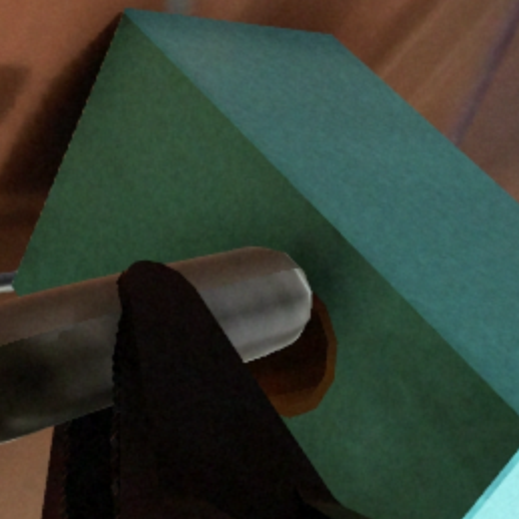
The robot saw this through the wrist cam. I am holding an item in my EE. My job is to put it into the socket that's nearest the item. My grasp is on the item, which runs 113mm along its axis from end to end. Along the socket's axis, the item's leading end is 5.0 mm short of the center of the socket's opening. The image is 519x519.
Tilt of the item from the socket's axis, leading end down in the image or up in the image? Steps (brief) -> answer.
Leading end at (281, 294)
30 mm back along its center line: (83, 346)
If it were straight, that would be at (73, 324)
The difference has a component of 23.9 px down in the image
At about 10.33 px/mm, that's 23.9 / 10.33 = 2.3 mm
Its rear end leans asin(2.3 / 30) = 4° that way, so its leading end points up in the image
Answer: Up
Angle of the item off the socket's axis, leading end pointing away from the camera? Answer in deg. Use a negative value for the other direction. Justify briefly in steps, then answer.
If it were straight, the item would be seen about 43° from end-on
It's seen about 41° from end-on
Its rear end leans 43 - 41 = 2° closer to the camera, so its leading end points farther from the camera
Answer: 2
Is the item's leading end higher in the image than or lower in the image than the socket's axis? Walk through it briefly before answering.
Leading end at (281, 294), socket at (281, 345)
Gap along the axis ≈ 5.0 mm
Pushed straight in, it lands at (309, 290)
Its miss has a component of 49.6 px up in the image
Scale that way ≈ 8.15 px/mm
Offset = 49.6 / 8.15 = 6.1 mm
Answer: Higher
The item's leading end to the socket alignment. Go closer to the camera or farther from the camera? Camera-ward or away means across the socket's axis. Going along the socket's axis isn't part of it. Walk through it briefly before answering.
Leading end at (281, 294), socket at (281, 345)
Gap along the axis ≈ 5.0 mm
Pushed straight in, it lands at (309, 290)
Its miss has a component of 36.9 px closer to the camera
Scale that way ≈ 6.03 px/mm
Offset = 36.9 / 6.03 = 6.1 mm
Answer: Farther
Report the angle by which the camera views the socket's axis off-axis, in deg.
43
